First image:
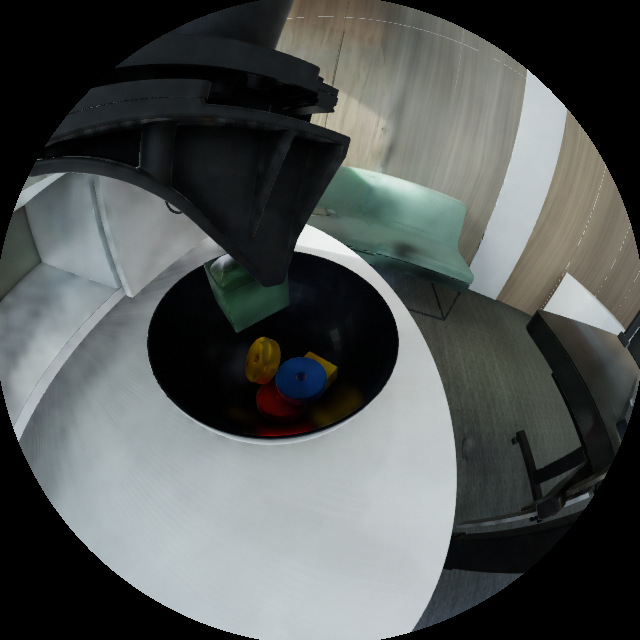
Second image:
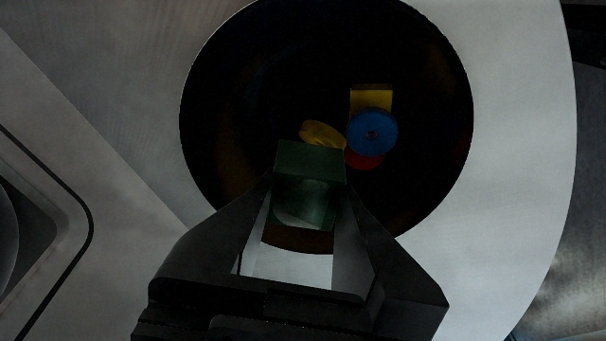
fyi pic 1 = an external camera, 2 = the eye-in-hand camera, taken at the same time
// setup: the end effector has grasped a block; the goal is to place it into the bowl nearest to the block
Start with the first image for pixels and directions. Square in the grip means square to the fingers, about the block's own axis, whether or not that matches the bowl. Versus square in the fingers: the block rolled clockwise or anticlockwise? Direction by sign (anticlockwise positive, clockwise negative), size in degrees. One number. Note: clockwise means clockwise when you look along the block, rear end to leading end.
1
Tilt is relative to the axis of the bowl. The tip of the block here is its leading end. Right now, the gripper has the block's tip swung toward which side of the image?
Right
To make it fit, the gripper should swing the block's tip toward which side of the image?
Left
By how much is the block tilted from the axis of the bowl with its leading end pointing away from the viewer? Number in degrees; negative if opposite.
5
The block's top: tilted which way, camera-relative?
Toward the camera.
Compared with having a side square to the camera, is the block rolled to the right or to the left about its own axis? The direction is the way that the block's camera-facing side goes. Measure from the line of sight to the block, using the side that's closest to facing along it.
right
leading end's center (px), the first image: x=250, y=301
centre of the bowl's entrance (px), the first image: x=272, y=306
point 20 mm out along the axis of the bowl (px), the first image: x=272, y=281
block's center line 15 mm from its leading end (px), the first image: x=246, y=284
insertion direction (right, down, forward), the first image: [-0.14, 0.72, 0.68]
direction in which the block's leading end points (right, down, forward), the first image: [-0.05, 0.66, 0.75]
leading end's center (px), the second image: x=306, y=169
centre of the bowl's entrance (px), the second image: x=322, y=151
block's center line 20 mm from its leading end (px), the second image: x=305, y=191
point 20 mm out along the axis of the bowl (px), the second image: x=323, y=168
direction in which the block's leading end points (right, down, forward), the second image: [0.04, -0.61, 0.79]
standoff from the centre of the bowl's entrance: 3.7 mm
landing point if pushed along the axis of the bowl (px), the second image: x=306, y=166
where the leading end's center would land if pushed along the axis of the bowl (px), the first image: x=251, y=306
